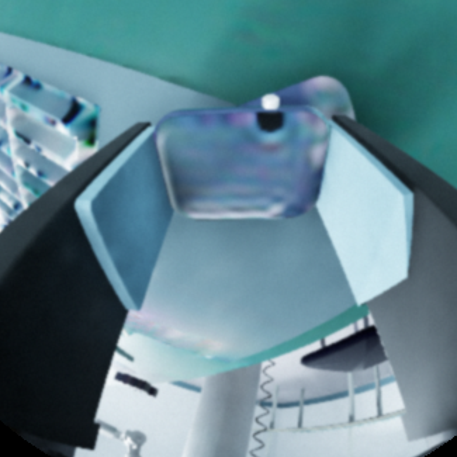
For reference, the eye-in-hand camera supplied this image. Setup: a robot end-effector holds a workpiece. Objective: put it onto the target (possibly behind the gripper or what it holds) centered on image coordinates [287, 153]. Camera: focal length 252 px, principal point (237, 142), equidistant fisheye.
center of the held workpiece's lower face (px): (242, 159)
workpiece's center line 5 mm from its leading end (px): (243, 169)
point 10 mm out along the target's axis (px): (287, 170)
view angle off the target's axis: 26°
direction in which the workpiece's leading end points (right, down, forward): [0.00, -0.49, 0.87]

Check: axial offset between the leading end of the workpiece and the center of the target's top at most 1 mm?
no
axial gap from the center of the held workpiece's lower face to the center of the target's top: 8.7 mm
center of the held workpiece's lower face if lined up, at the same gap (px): (287, 167)
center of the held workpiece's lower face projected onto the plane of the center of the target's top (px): (246, 146)

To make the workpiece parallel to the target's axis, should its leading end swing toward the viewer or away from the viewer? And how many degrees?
away, 5°

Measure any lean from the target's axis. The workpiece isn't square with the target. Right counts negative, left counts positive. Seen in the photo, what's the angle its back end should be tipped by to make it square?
10°

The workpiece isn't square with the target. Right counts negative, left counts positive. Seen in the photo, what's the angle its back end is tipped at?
-10°

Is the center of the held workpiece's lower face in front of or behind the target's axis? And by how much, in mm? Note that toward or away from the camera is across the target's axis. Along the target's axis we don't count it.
in front, 0.7 mm
